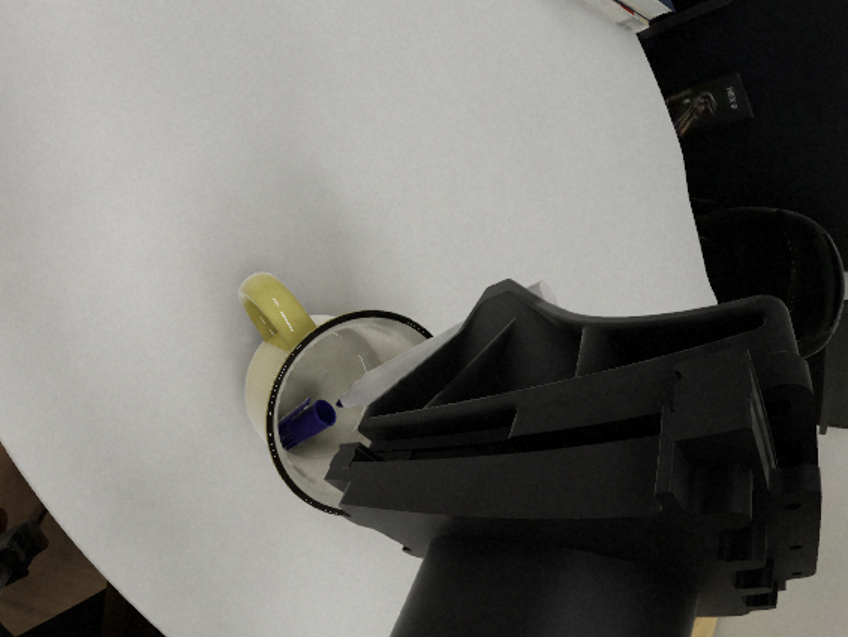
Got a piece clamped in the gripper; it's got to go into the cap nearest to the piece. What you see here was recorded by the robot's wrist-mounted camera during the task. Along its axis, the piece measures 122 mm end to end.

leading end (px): x=336, y=405
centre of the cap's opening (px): x=325, y=412
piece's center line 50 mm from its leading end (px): x=406, y=371
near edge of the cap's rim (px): x=318, y=416
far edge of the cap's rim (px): x=332, y=407
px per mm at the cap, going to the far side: 1.2
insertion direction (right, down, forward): [-0.71, 0.55, 0.44]
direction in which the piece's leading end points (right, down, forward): [-0.69, 0.44, 0.58]
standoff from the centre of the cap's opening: 1.3 cm
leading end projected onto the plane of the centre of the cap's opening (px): x=321, y=415
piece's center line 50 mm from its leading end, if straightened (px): x=408, y=356
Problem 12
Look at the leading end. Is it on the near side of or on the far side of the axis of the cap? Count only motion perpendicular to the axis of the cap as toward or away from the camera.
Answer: near side
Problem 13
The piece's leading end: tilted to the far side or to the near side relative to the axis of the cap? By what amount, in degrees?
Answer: far side, 9°
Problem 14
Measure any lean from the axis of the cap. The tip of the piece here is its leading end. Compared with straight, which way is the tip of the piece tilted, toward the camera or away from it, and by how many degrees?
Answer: Away from the camera, 9°
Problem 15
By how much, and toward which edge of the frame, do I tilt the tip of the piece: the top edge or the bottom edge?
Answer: 5° toward the bottom edge
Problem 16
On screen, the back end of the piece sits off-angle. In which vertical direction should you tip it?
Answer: Up
